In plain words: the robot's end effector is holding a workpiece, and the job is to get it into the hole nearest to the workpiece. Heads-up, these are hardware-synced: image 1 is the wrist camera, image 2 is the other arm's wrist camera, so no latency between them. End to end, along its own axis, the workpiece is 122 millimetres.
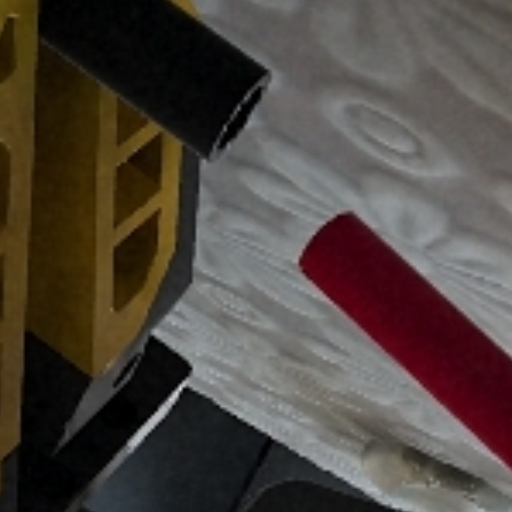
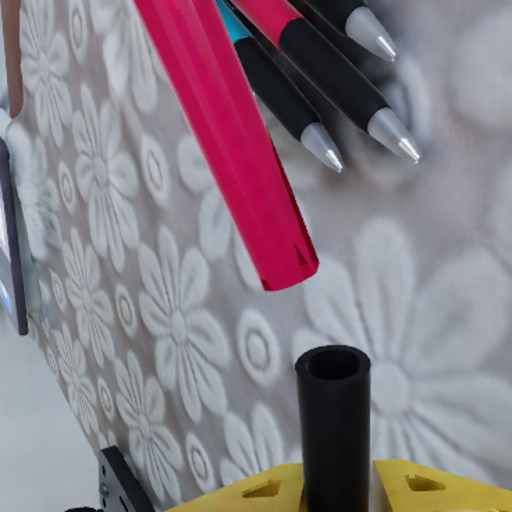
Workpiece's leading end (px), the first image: [328, 243]
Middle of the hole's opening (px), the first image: [241, 117]
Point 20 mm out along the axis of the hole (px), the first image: [410, 239]
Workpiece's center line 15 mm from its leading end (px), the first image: [438, 344]
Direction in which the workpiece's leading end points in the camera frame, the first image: [-0.71, -0.65, 0.28]
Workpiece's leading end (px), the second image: [292, 276]
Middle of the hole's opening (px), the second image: [333, 364]
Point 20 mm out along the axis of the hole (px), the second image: [329, 217]
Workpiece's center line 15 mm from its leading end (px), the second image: [240, 152]
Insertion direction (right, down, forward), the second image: [0.04, 0.88, 0.48]
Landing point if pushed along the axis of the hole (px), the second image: [299, 376]
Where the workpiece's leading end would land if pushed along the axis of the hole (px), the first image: [208, 157]

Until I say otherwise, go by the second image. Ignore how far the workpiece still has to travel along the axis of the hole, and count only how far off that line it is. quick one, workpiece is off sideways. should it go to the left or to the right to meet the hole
to the right

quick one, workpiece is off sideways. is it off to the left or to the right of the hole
to the left

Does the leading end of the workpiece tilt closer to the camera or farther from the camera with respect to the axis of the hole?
Closer

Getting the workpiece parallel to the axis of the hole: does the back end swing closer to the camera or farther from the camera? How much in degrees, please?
6.6° closer

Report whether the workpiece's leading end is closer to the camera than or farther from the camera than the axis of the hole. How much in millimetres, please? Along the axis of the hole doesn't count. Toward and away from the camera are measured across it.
2.6 mm closer

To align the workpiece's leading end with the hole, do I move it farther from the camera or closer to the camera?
Farther

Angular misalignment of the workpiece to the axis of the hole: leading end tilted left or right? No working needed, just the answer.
Right

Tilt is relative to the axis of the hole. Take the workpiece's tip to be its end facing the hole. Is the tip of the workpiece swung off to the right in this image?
Yes.
